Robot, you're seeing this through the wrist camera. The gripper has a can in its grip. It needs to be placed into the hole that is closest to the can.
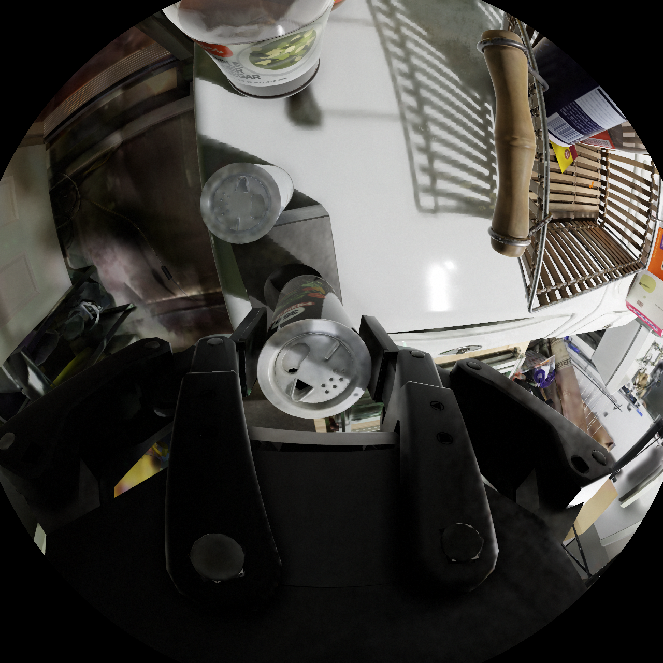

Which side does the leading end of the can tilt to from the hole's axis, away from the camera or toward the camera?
away

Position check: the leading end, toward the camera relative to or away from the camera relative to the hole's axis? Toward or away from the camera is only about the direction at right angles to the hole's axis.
away

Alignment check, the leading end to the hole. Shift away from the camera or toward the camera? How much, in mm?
toward, 6 mm

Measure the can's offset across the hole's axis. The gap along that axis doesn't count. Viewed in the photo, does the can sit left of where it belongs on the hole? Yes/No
No

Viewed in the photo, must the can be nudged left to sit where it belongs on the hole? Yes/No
Yes

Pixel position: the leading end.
(307, 303)

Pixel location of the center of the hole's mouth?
(295, 292)

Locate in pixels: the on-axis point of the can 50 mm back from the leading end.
(310, 330)

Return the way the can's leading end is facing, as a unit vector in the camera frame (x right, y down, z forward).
[-0.11, -0.37, 0.92]

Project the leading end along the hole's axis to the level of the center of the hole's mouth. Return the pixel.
(307, 299)

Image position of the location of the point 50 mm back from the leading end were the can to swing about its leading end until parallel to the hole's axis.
(312, 351)

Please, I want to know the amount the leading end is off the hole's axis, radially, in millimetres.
10 mm

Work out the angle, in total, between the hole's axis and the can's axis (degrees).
14.2°
